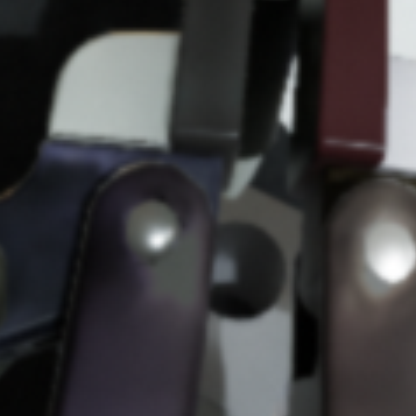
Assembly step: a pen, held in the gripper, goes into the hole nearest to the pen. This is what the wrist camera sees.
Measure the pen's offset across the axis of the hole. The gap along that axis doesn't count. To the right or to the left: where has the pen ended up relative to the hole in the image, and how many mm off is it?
To the left, 3.9 mm
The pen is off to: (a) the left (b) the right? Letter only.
a
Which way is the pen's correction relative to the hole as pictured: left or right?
Right
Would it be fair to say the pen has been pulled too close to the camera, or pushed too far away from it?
pushed
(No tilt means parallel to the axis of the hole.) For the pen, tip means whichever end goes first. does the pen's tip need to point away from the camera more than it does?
no
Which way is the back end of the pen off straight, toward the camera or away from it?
Toward the camera, by 5°.
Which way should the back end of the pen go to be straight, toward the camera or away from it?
Away from the camera, by 5°.
